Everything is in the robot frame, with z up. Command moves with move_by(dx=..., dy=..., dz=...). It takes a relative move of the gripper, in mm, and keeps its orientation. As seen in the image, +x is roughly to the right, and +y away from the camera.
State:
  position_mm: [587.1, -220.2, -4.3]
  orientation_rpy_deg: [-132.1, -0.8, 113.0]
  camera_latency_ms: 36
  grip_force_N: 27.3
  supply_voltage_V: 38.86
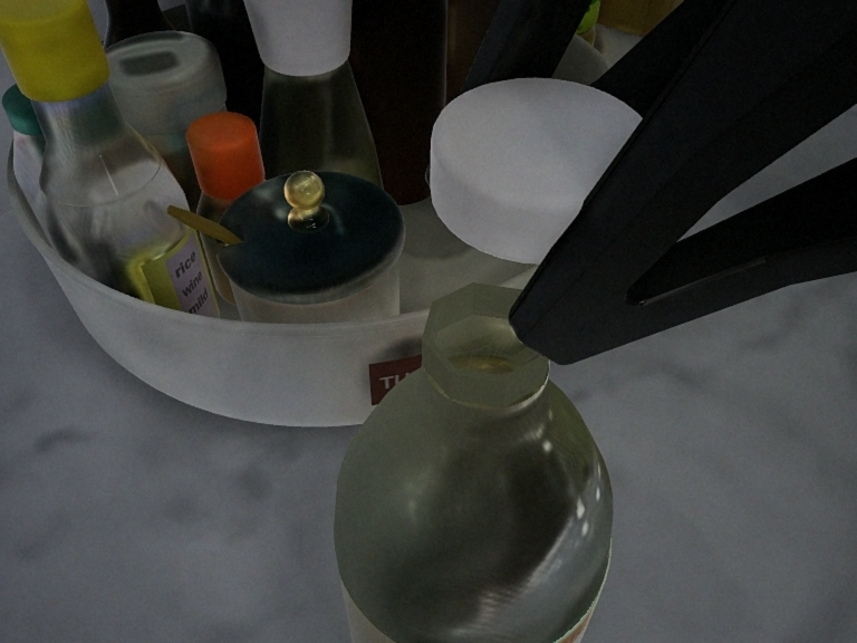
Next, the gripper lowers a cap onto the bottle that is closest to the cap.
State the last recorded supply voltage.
38.86 V

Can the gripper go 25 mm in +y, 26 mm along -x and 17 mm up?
move_by(dx=-26.0, dy=25.0, dz=17.0)
